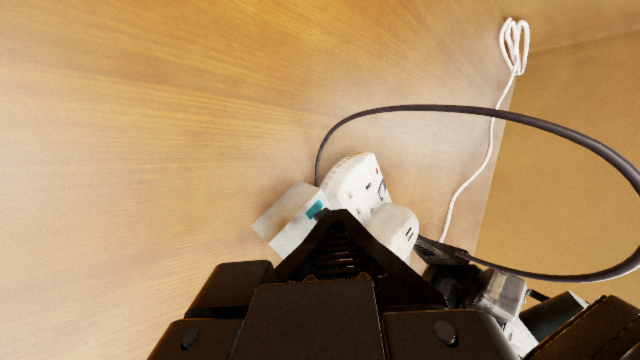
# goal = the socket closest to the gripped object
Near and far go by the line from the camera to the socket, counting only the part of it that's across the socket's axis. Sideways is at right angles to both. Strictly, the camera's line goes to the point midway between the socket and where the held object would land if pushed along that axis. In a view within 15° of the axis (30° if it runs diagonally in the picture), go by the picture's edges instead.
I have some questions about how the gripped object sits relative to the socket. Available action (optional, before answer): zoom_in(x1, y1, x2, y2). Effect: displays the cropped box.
zoom_in(260, 160, 360, 260)
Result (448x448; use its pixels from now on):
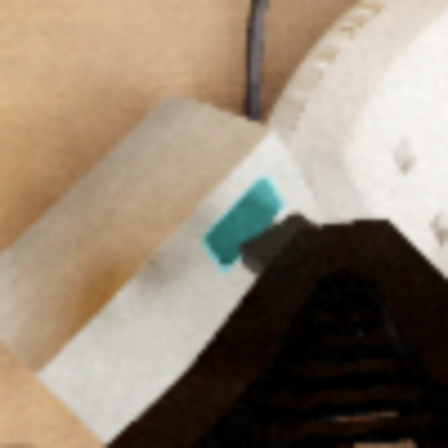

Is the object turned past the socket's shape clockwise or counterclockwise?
clockwise

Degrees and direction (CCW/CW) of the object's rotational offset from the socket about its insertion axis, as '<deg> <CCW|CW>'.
16 CW

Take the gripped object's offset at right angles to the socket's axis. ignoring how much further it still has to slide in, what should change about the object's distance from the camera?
make it closer

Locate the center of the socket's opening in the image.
(244, 222)

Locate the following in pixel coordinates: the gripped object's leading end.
(270, 238)

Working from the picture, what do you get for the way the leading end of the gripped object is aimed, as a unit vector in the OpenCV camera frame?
[-0.58, -0.27, 0.77]

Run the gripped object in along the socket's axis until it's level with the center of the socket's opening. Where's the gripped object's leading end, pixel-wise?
(251, 229)
